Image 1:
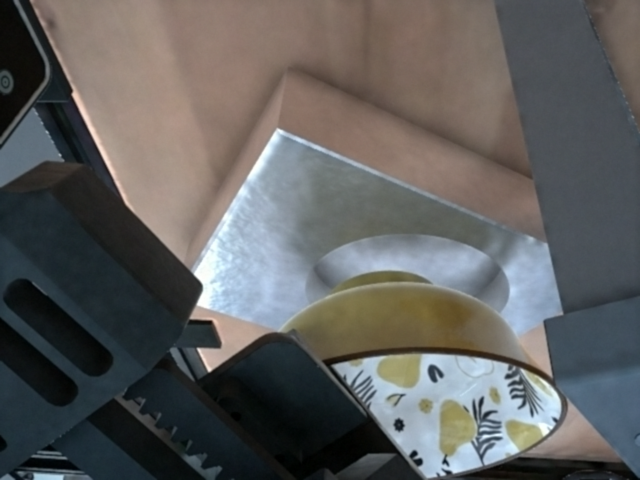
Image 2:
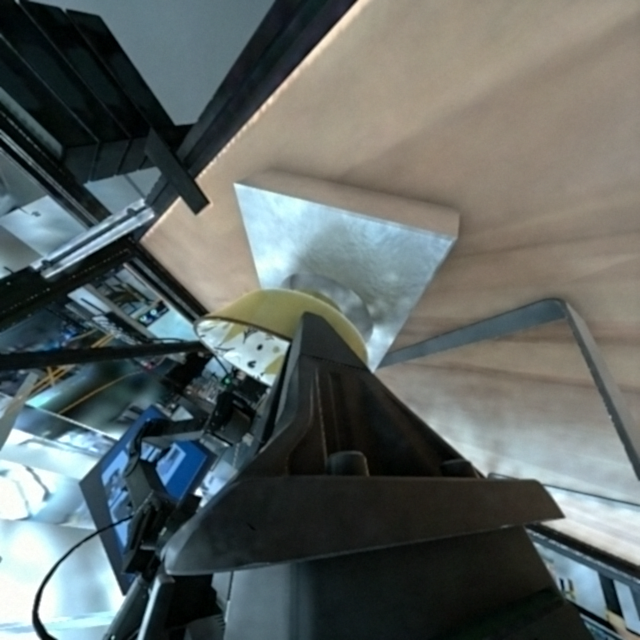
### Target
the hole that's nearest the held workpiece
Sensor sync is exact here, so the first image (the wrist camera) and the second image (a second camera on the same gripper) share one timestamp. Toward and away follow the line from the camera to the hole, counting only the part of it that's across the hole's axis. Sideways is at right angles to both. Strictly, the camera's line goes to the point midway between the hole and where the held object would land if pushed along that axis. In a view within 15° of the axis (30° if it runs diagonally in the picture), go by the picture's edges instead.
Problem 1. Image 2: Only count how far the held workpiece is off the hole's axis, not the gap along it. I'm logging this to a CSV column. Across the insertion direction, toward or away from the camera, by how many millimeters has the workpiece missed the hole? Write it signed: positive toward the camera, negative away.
6.3

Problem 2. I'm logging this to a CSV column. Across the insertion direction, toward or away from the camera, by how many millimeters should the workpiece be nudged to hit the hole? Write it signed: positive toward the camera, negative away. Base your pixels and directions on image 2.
-6.3

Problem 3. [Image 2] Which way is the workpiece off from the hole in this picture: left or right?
left

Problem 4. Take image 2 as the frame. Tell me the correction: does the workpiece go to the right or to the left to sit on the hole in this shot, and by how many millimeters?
To the right, 7.7 millimeters

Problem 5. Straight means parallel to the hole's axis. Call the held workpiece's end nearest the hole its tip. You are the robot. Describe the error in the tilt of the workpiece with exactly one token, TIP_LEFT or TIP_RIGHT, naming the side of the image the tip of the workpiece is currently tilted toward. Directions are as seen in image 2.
TIP_LEFT

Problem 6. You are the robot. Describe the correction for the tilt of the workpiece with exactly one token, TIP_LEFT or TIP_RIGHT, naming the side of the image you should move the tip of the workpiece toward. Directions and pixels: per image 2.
TIP_RIGHT

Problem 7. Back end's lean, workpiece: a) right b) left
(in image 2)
a

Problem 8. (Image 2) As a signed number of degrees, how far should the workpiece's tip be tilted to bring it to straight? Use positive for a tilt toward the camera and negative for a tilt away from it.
-3°

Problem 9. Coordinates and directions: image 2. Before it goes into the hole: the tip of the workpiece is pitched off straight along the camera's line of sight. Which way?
Toward the lens

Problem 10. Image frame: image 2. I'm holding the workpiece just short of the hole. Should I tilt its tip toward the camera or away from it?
Away from the camera.
